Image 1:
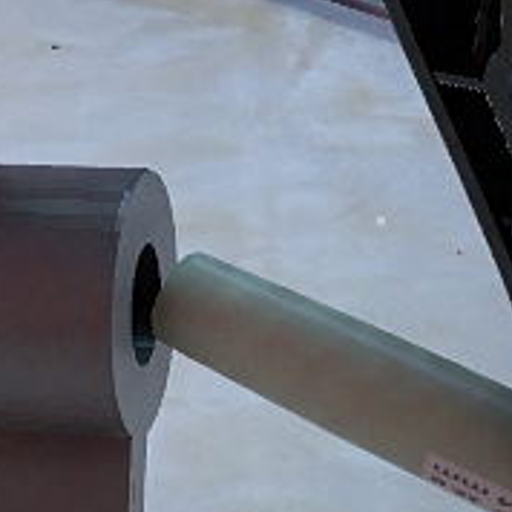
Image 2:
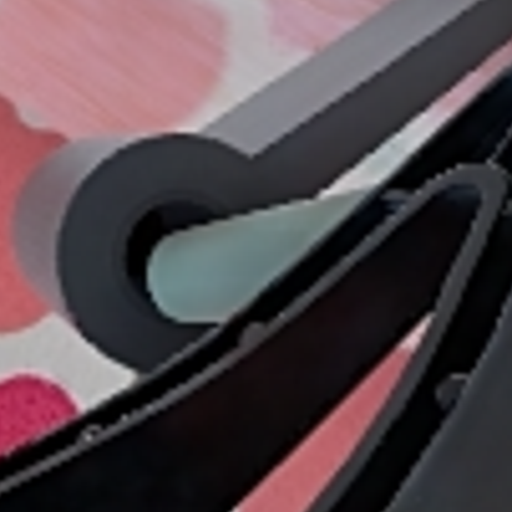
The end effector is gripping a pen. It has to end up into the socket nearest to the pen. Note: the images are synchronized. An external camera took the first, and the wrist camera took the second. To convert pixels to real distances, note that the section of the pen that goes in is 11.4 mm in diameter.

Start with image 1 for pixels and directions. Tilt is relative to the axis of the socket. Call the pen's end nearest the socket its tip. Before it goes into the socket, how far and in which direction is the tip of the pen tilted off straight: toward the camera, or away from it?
3.8° away from the camera
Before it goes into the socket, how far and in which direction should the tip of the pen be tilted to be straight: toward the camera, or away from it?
3.8° toward the camera
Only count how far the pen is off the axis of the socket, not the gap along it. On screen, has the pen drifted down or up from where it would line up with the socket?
Up
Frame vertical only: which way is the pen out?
Toward the top
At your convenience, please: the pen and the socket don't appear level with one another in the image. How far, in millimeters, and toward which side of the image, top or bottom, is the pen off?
Toward the top, 1.4 mm
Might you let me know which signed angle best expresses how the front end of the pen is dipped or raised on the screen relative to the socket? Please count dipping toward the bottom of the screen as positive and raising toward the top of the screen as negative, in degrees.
-22.1°
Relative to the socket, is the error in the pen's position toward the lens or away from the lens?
Toward the lens
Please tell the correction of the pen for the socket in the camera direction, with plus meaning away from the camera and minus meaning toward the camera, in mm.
+1.5 mm
